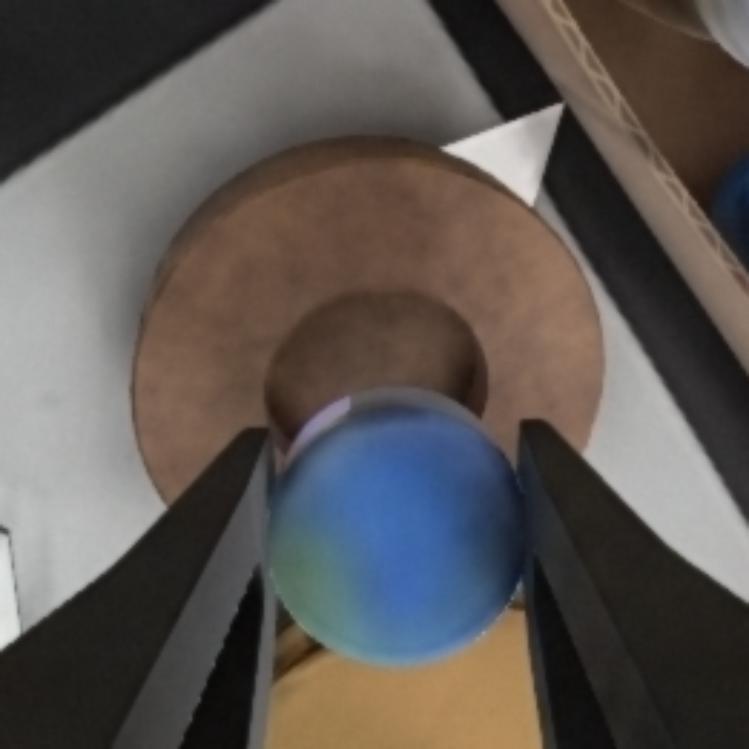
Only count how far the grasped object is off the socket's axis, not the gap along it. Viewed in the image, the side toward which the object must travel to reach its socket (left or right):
Right

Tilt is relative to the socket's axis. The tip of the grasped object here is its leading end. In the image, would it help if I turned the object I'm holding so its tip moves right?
No

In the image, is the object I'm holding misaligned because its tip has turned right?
Yes

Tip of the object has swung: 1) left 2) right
2

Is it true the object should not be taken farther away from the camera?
Yes

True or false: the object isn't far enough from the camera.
False

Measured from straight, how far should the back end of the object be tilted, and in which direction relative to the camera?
16°, away from the camera

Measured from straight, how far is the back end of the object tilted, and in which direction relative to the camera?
16°, toward the camera

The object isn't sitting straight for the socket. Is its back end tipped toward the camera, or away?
Toward
